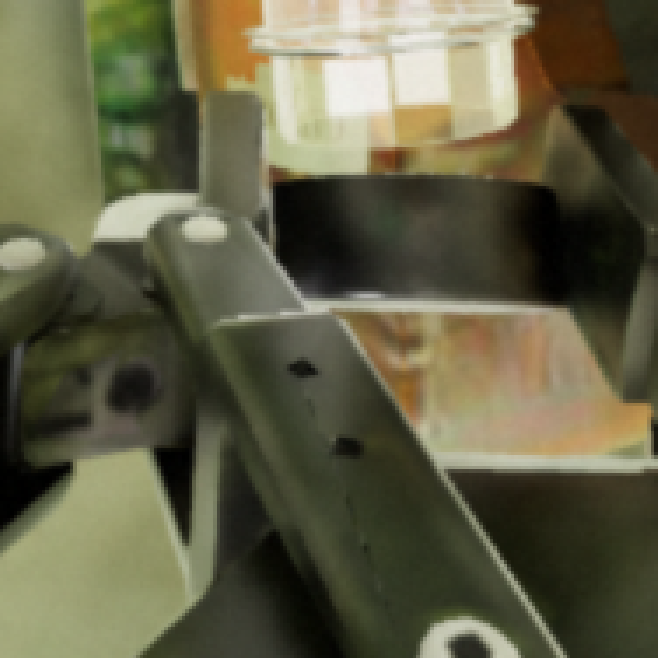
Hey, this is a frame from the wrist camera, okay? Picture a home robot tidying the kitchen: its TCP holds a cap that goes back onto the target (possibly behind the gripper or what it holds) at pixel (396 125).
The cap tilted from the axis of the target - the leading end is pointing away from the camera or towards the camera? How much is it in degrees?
20° away
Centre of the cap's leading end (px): (406,190)
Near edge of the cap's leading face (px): (408,171)
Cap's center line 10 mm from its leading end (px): (408,266)
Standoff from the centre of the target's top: 6.8 mm
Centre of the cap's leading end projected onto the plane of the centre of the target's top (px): (402,140)
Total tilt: 20°
